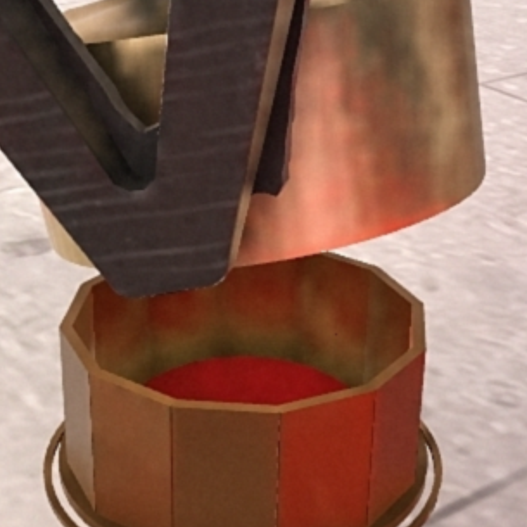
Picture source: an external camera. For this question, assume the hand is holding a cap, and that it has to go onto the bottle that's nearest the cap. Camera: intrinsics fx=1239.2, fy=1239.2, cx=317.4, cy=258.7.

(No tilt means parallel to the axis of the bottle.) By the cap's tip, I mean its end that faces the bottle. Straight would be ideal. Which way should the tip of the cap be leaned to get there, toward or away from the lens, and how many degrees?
Away from the lens, 9°
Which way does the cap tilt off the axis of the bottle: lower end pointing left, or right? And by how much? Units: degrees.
right, 10°
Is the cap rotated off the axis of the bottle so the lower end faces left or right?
right
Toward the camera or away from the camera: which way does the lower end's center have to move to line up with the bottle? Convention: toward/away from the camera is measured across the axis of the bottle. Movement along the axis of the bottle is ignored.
away
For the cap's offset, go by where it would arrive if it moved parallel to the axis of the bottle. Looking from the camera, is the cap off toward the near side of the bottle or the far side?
Near side
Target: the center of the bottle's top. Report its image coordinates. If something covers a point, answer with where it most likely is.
(247, 313)
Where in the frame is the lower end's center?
(268, 202)
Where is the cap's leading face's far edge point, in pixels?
(273, 157)
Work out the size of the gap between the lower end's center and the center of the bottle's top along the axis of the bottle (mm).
14.3 mm
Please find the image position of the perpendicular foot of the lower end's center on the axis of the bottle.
(248, 198)
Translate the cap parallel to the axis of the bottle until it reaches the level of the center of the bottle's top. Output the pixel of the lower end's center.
(266, 318)
